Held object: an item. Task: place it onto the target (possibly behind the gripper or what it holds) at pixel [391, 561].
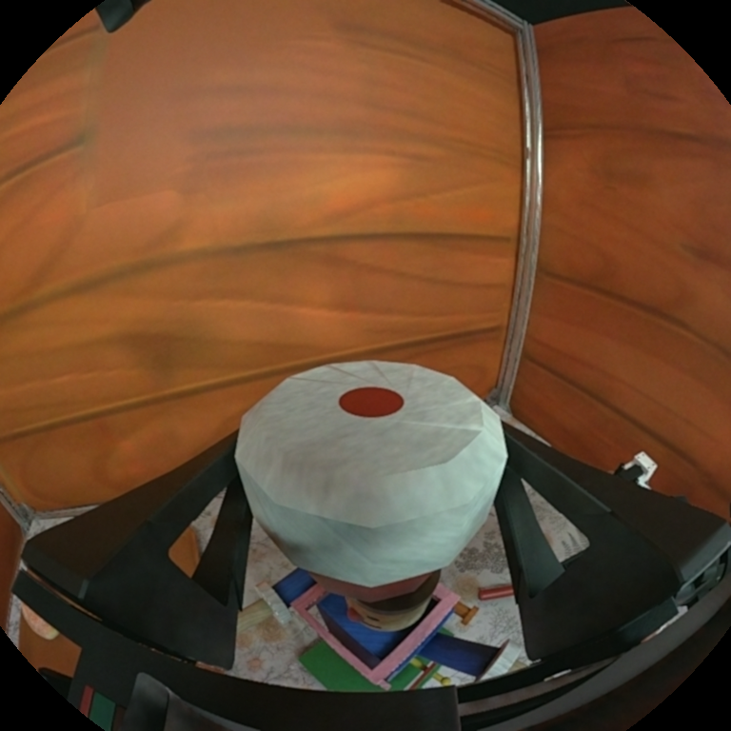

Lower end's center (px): [370, 536]
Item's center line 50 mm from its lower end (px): [371, 431]
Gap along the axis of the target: 24 mm
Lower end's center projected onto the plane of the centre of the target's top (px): [370, 562]
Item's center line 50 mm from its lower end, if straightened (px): [370, 443]
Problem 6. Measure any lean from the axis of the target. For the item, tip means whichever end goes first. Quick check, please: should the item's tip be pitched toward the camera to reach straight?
No
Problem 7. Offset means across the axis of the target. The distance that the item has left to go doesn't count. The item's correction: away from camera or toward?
Away from the camera.
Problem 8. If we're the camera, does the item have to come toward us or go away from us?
away from us
